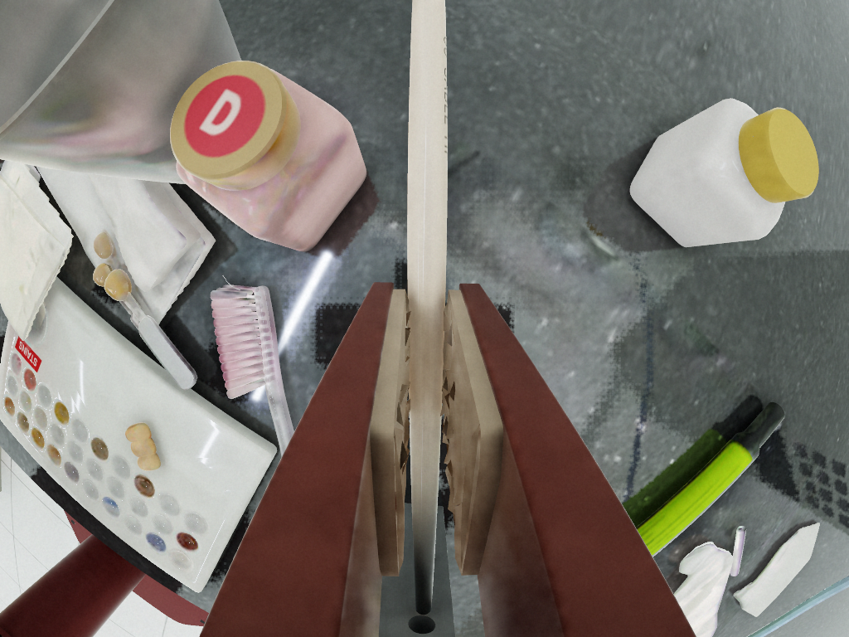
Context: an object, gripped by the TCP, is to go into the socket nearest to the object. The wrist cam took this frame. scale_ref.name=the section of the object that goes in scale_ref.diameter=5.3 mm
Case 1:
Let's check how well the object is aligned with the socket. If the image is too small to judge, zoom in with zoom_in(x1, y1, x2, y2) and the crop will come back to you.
zoom_in(330, 467, 500, 637)
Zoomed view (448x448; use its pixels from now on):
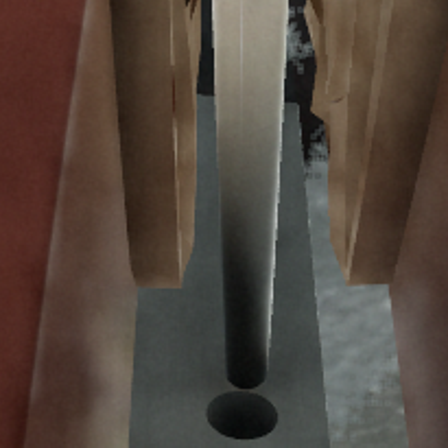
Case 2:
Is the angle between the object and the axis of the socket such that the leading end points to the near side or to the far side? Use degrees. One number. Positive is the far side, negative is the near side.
9
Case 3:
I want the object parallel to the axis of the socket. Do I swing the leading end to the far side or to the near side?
Near side
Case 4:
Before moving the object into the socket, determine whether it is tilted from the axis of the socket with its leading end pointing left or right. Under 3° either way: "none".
Right
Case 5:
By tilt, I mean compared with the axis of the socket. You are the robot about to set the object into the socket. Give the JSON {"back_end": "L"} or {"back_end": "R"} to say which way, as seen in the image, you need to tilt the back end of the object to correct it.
{"back_end": "R"}
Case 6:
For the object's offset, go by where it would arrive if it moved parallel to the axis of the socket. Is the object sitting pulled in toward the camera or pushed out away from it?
Pushed out away from the camera, 4.7 mm.
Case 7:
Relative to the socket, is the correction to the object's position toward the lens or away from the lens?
Toward the lens
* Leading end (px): (246, 381)
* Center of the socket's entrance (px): (242, 415)
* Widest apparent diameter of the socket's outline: 73 px
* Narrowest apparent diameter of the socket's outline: 48 px
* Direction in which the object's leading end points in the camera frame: [-0.01, 0.97, 0.23]
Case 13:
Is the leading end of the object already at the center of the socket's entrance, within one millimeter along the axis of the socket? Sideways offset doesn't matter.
Yes
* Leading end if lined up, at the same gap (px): (242, 412)
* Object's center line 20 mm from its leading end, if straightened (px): (268, 233)
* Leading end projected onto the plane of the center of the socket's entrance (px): (245, 383)
